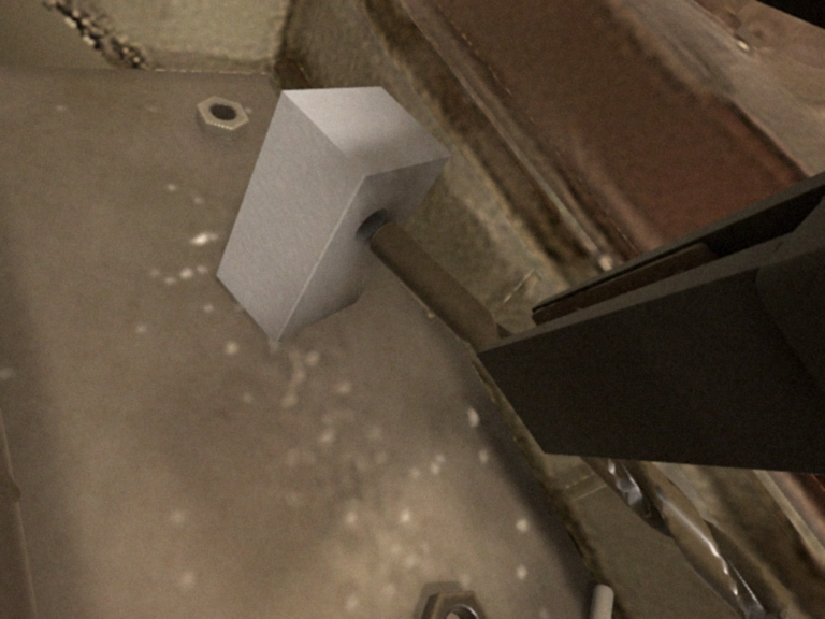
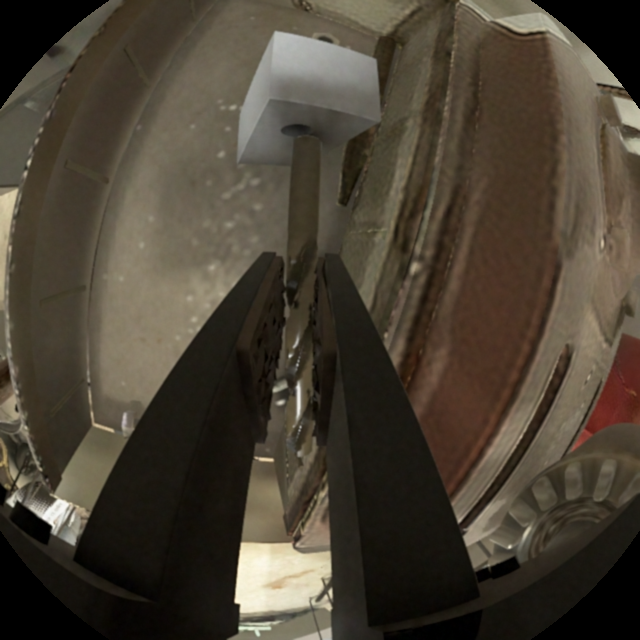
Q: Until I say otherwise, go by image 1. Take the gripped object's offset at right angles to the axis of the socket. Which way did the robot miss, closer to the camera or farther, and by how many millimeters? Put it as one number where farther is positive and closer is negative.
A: +6.5 mm

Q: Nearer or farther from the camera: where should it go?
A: nearer

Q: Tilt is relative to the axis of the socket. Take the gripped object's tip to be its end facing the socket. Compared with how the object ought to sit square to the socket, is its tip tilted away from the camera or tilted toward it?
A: Away from the camera
